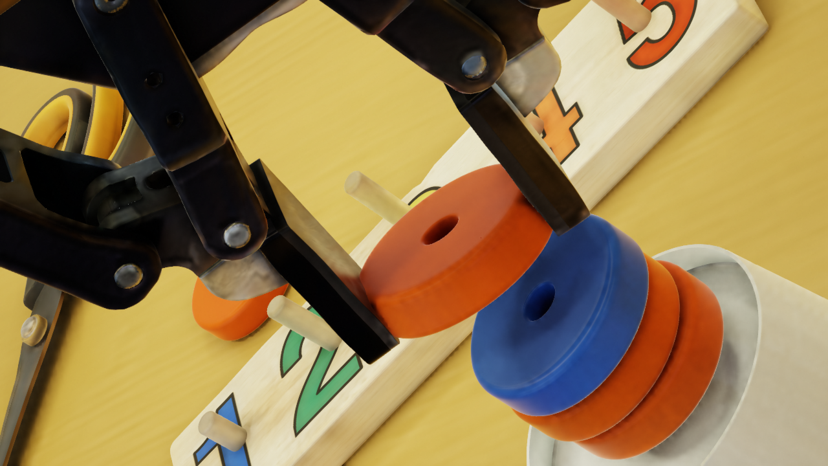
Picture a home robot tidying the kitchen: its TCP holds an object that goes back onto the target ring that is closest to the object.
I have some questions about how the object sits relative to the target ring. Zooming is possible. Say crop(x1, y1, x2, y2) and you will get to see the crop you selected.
crop(330, 116, 680, 466)
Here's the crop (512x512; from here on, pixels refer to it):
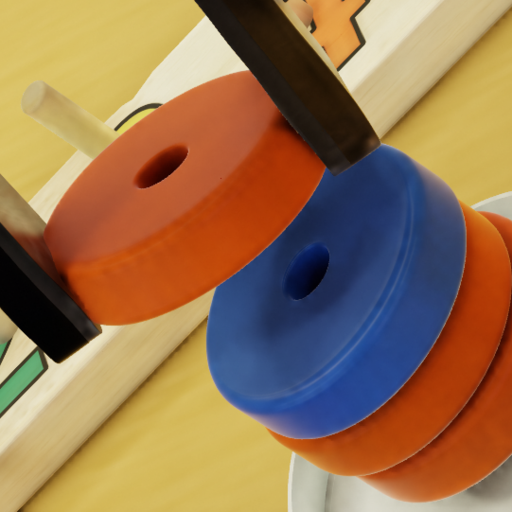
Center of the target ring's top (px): (305, 271)
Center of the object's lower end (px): (207, 226)
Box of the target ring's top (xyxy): [201, 138, 412, 407]
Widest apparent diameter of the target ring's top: 302 px
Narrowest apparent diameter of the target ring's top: 162 px
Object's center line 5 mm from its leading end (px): (184, 196)
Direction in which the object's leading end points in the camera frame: [0.57, 0.74, 0.35]
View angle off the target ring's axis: 58°
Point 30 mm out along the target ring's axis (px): (126, 156)
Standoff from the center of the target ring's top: 13.8 mm
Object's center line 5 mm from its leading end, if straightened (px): (177, 207)
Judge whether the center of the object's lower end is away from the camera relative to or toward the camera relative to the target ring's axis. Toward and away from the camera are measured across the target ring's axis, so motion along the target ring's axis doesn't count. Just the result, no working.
Away
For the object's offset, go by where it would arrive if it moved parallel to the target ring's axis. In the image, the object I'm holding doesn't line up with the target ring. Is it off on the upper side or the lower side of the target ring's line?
lower
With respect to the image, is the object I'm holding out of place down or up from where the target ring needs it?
down
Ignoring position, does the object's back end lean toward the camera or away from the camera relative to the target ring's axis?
Away
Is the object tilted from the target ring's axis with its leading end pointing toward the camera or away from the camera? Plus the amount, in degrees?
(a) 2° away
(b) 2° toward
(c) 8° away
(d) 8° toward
d
